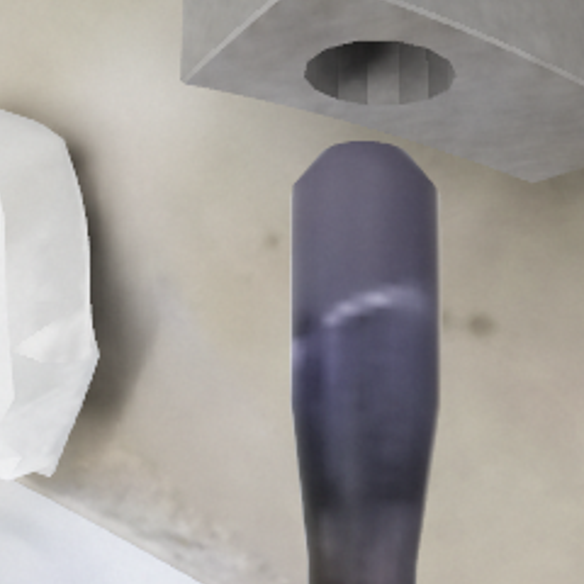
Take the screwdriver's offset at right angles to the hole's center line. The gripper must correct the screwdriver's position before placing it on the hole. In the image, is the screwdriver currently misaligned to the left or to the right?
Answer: To the left
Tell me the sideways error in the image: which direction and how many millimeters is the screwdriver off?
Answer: Left, 1.7 mm
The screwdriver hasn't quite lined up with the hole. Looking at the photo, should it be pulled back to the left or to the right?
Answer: It should be pulled back to the right.
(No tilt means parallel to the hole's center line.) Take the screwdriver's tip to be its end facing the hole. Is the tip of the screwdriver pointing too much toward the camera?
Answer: Yes
